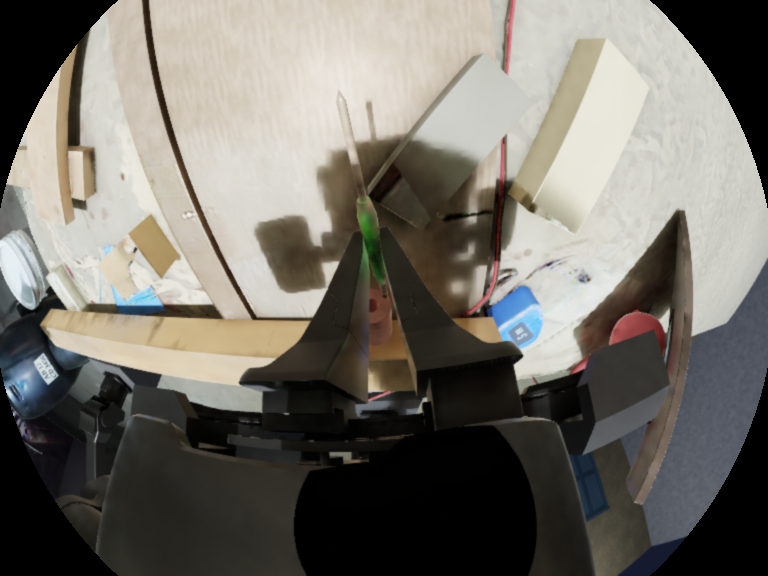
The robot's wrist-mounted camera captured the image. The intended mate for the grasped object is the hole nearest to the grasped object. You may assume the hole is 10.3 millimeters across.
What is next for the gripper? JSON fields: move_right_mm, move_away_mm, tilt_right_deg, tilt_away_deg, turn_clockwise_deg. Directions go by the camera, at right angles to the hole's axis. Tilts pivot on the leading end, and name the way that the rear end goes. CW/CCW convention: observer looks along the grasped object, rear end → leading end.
{"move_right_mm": -9.6, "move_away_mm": 4.2, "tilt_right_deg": 4, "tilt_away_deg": -1, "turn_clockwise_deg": 0}
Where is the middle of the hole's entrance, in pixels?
(370, 305)
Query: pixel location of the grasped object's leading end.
(385, 296)
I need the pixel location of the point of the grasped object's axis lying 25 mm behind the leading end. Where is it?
(379, 270)
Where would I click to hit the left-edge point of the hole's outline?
(362, 306)
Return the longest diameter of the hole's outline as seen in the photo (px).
16
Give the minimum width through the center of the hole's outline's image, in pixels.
14
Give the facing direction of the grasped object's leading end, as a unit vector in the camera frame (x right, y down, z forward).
[0.12, 0.55, 0.83]
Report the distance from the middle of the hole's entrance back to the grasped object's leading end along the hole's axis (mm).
16.0
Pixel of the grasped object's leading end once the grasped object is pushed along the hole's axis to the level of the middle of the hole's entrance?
(386, 309)
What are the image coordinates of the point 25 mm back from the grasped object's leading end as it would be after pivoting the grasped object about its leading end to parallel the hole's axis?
(383, 270)
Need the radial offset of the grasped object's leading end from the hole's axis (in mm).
10.4
